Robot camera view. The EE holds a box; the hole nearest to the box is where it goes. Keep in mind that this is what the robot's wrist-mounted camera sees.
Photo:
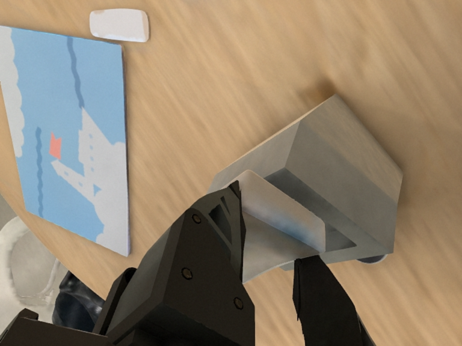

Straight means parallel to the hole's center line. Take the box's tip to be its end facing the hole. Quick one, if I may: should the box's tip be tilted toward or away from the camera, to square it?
Toward
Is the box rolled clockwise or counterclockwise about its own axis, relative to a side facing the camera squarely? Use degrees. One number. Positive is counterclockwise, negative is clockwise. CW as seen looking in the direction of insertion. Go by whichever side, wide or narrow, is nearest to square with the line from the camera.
-32
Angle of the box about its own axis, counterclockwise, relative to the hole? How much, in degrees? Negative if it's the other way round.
0
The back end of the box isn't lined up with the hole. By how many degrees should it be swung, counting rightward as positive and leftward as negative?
-7°
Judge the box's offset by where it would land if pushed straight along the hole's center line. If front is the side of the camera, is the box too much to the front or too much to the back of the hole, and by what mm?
Too much to the front, 28.6 mm.
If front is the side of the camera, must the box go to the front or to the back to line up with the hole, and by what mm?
To the back, 28.6 mm.
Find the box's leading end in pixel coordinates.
x=248, y=220
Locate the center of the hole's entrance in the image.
x=287, y=233
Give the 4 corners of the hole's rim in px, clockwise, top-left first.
x=226, y=222, x=292, y=195, x=358, y=246, x=283, y=261
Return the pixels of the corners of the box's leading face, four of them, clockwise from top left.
x=181, y=218, x=249, y=164, x=325, y=221, x=248, y=261
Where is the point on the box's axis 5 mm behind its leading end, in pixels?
x=247, y=227
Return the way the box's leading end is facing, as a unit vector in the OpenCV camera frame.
[0.21, -0.67, 0.71]
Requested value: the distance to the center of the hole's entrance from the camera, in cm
22.2 cm
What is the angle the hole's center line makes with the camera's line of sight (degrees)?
62
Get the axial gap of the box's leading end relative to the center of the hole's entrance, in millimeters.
15.4
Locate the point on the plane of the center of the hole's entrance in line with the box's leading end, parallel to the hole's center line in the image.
x=257, y=197
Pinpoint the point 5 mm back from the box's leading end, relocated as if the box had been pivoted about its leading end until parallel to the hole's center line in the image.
x=246, y=227
